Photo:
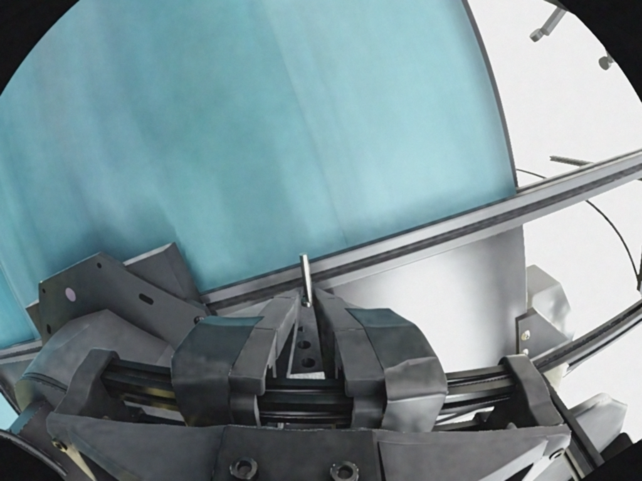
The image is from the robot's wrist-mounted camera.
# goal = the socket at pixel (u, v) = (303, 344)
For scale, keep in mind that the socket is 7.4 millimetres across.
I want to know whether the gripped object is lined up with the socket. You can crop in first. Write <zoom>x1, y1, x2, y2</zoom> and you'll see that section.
<zoom>260, 270, 380, 390</zoom>
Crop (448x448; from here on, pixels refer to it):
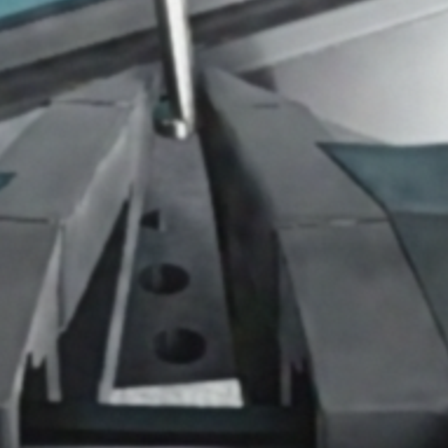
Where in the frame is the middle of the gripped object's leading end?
(178, 127)
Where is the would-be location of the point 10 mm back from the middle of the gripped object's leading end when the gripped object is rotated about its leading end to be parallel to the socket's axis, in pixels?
(179, 63)
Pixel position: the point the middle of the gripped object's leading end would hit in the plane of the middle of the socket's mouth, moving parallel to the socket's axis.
(175, 252)
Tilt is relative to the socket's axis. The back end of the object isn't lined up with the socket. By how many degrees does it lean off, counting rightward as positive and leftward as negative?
-8.1°
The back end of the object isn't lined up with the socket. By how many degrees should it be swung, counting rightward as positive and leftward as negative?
+8.1°
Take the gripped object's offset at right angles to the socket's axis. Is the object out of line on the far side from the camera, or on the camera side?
On the far side from the camera, 6.5 mm.
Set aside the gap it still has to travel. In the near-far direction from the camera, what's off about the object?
It's too far from the camera.
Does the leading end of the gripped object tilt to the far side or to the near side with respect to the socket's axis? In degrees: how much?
0.8° to the far side
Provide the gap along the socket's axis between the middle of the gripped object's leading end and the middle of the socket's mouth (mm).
21.6
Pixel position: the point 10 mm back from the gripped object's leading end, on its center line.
(169, 64)
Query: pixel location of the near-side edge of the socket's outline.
(163, 294)
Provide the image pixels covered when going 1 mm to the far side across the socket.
4.2
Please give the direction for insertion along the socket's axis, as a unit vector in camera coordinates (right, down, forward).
[-0.04, 0.95, 0.32]
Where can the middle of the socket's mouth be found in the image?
(163, 278)
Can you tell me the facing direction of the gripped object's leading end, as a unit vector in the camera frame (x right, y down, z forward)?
[0.10, 0.94, 0.33]
